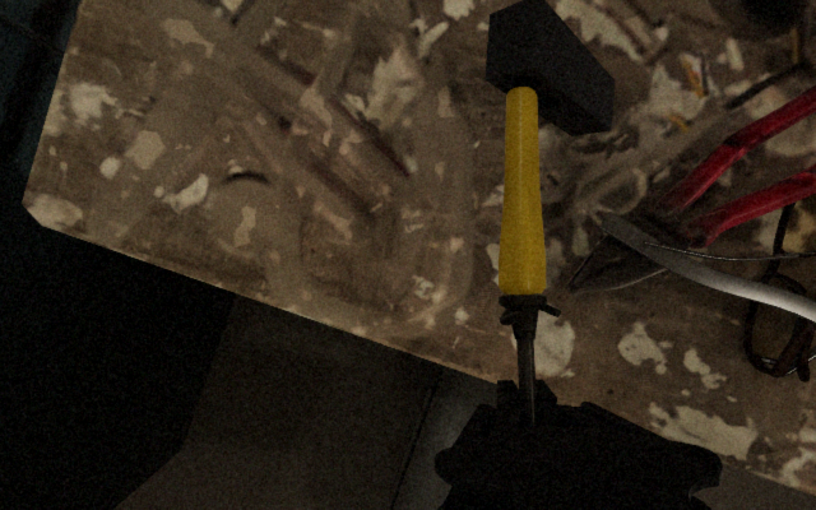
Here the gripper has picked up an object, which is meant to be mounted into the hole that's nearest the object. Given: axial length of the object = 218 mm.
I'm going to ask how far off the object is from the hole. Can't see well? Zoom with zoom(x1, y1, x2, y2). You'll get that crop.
zoom(420, 30, 620, 230)
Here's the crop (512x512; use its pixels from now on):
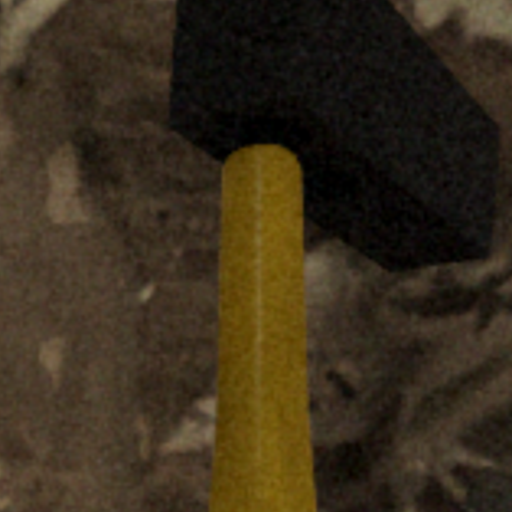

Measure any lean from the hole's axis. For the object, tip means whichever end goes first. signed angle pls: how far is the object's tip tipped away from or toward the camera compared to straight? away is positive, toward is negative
+3°

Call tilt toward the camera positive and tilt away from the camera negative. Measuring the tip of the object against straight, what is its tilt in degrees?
-3°

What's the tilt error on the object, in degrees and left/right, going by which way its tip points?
5° left

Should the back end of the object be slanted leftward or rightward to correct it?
It should be slanted leftward.
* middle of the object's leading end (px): (261, 159)
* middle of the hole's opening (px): (263, 136)
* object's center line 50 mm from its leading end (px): (264, 429)
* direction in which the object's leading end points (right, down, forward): [0.00, -1.00, 0.05]
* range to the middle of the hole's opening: 20.8 cm
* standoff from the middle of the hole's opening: 0.0041 m
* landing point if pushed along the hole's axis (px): (263, 137)
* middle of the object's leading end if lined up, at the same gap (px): (261, 159)
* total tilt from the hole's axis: 5°
